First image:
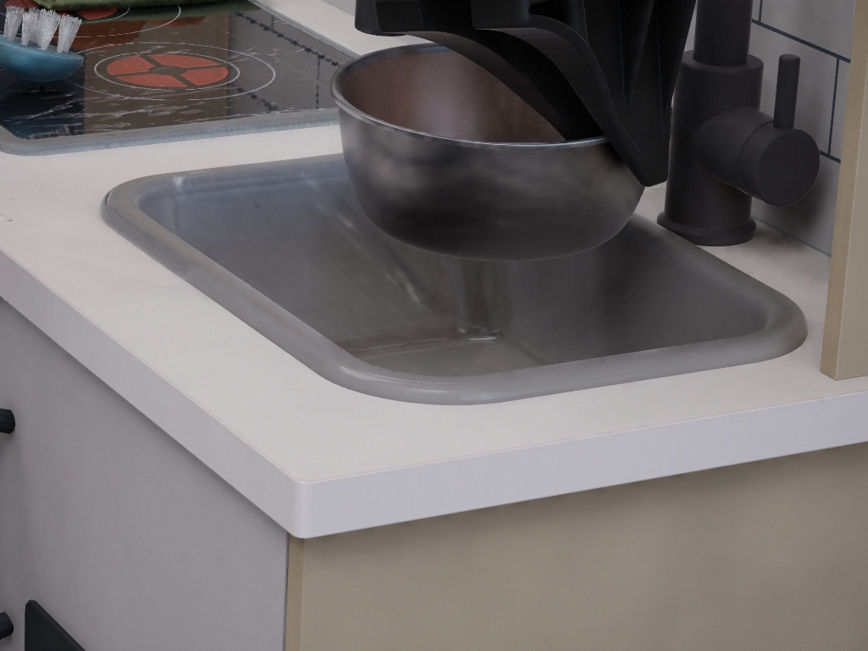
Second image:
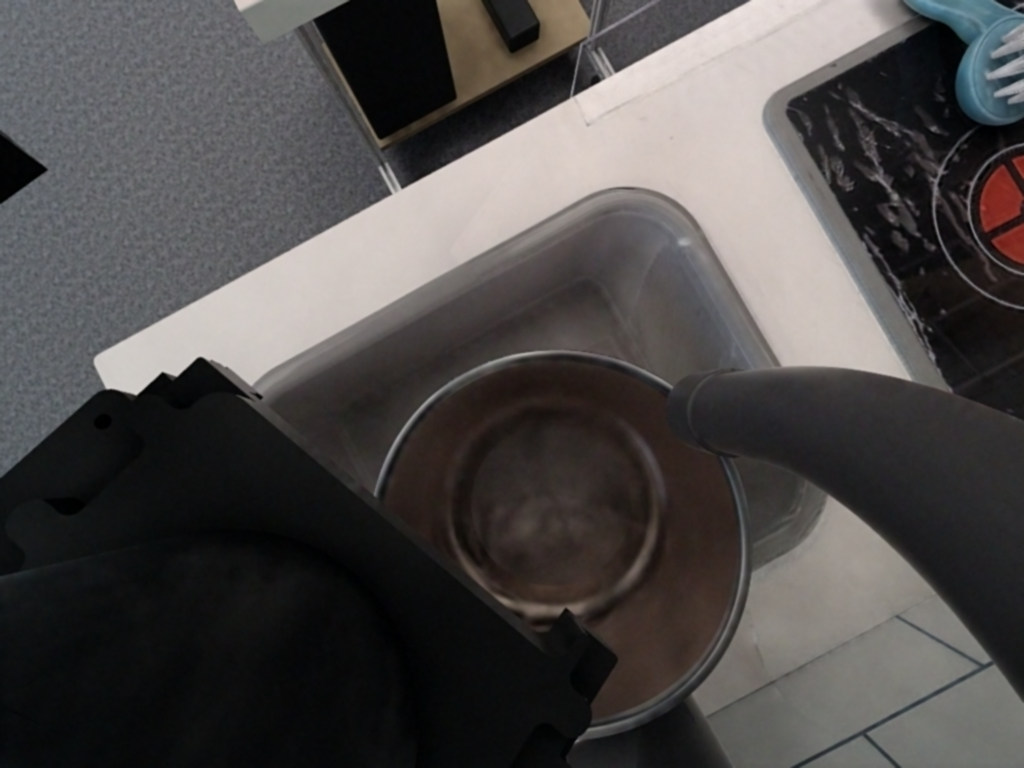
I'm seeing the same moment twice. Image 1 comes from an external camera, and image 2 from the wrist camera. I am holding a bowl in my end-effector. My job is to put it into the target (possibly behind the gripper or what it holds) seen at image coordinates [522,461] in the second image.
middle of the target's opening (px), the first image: (446, 251)
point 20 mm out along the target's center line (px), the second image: (522, 468)
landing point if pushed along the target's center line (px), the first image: (493, 243)
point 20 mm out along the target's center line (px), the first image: (449, 197)
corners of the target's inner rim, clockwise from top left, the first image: (104, 185), (487, 143), (820, 323), (394, 386)
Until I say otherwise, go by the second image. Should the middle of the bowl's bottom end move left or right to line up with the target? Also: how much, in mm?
left, 12 mm
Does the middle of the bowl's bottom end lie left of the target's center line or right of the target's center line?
right
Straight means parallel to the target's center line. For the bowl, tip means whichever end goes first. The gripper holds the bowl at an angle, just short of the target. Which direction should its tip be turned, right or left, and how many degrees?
Left, 2 degrees
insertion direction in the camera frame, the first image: [-0.05, 0.94, 0.34]
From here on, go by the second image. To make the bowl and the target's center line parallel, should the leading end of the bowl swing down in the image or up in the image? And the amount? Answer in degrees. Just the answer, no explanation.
up, 1°
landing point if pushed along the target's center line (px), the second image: (548, 500)
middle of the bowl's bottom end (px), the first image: (494, 222)
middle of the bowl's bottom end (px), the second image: (549, 504)
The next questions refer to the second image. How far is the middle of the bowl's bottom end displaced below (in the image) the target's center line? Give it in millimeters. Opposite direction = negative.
17
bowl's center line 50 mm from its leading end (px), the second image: (555, 541)
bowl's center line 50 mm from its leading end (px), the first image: (500, 88)
